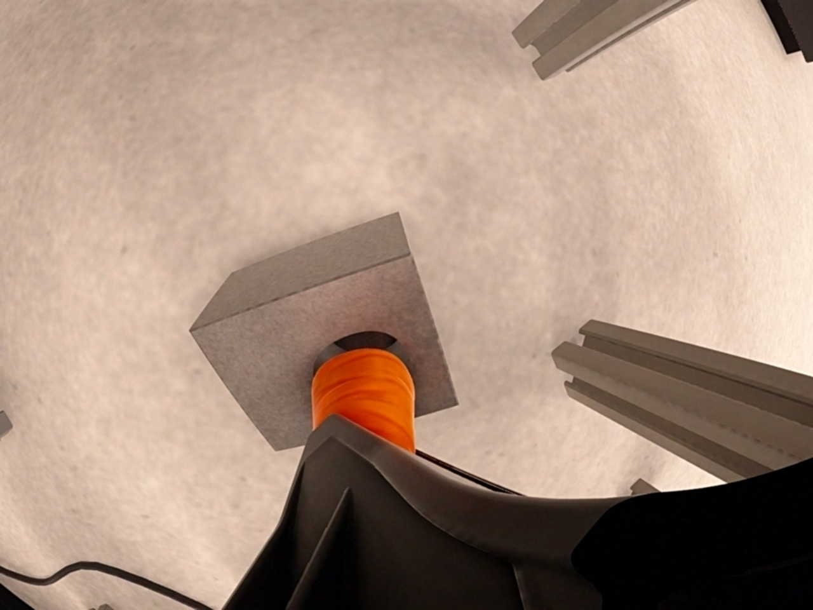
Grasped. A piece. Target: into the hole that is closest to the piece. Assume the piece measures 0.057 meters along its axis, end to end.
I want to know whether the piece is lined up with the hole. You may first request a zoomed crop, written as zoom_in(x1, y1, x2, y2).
zoom_in(250, 270, 420, 440)
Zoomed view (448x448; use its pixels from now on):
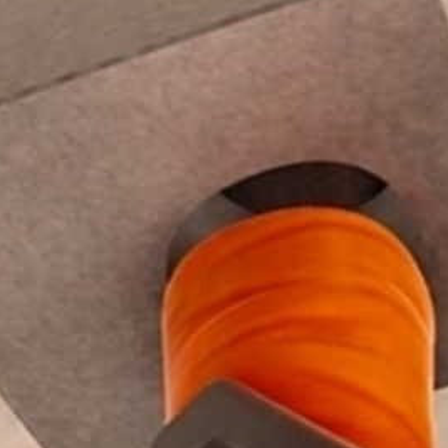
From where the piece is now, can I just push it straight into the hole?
Yes. It's lined up and straight, so guide it straight in.
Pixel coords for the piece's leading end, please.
(298, 306)
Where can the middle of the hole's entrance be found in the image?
(298, 273)
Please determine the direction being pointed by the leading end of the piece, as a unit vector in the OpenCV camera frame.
[-0.07, -0.50, 0.86]
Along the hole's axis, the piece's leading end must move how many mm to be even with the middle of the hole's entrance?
6 mm
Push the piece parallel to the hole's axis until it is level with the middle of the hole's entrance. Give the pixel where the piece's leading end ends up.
(298, 275)
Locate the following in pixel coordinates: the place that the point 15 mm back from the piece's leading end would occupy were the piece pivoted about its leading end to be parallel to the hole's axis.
(298, 397)
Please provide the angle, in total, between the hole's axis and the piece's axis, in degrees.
2°
